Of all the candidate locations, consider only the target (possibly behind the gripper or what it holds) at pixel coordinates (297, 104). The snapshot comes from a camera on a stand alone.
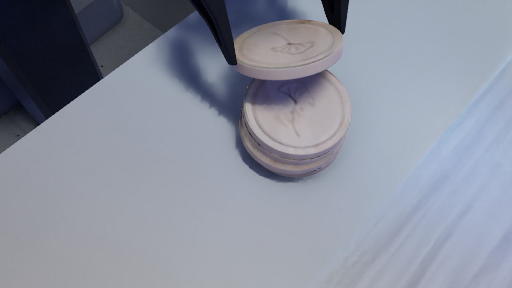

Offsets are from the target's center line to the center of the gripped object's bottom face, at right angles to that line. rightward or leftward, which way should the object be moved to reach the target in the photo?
rightward

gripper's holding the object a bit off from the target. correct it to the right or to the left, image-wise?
to the right

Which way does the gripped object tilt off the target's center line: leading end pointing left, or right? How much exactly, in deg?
15 degrees right

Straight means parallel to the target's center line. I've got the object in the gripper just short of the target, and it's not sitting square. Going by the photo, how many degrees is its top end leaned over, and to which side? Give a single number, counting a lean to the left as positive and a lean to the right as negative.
15°

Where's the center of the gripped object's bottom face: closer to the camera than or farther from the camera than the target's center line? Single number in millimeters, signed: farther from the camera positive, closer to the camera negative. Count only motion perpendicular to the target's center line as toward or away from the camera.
25

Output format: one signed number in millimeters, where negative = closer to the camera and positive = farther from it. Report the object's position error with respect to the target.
25

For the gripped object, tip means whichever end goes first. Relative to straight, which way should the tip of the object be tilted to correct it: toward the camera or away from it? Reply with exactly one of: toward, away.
away

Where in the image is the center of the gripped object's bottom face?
[286, 53]

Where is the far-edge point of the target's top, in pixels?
[306, 60]

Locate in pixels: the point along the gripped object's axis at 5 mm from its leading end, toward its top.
[286, 46]

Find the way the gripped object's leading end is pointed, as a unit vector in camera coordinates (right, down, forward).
[0.13, 0.80, 0.59]

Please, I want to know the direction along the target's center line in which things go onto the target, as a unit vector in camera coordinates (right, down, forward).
[-0.05, 0.43, 0.90]

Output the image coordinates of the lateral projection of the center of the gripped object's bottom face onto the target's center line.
[302, 87]
